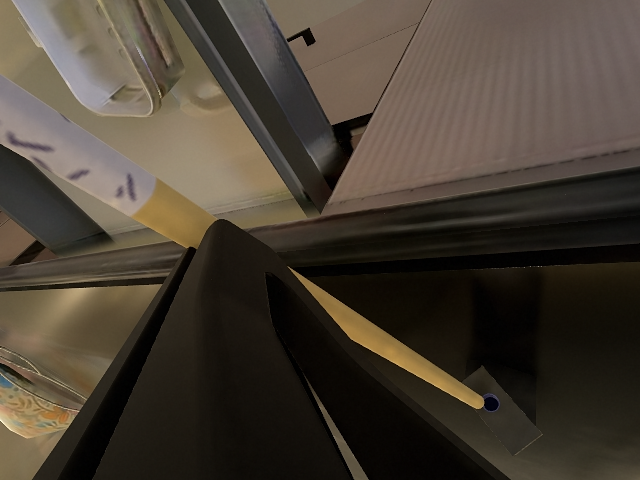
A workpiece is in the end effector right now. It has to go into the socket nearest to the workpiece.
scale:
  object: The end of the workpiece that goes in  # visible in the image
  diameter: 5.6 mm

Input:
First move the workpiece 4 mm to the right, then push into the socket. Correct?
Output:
Not yet. Swing the workpiece's rear end 16° to the right and 10° toward the bottom of the picture, pivoting on its leading end. Then make that move, and slide it straight in.
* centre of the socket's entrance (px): (490, 402)
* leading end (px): (478, 402)
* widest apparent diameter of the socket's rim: 18 px
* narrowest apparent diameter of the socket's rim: 15 px
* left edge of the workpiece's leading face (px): (471, 402)
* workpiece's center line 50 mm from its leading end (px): (420, 366)
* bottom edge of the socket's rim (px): (491, 411)
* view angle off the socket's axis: 2°
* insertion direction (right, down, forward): [0.39, 0.39, 0.84]
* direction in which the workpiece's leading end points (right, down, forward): [0.62, 0.48, 0.61]

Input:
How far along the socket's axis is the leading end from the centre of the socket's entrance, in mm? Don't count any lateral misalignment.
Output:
Can't tell exactly from nearly end-on: probably 0 to 10 mm. A look from the side would help.
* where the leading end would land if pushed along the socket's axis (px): (478, 402)
